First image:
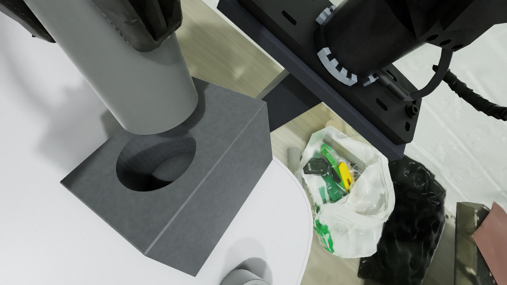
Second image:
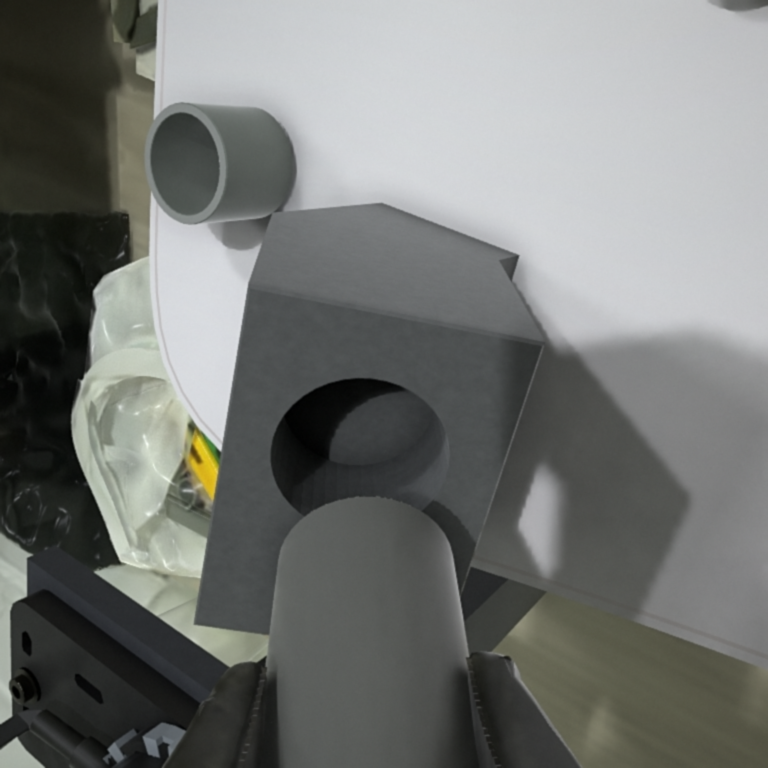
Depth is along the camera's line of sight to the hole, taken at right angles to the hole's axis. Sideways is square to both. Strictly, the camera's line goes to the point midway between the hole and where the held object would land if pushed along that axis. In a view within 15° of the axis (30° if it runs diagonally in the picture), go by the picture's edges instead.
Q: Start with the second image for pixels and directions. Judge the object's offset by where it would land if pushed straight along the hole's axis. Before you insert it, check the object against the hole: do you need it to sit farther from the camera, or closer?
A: Closer

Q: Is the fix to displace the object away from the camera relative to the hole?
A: No

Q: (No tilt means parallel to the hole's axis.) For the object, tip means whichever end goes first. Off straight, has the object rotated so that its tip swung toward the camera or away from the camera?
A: Toward the camera

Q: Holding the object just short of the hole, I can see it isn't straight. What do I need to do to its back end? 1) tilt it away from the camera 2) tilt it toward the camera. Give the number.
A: 2

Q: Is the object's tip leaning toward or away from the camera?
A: It's leaning toward the camera.
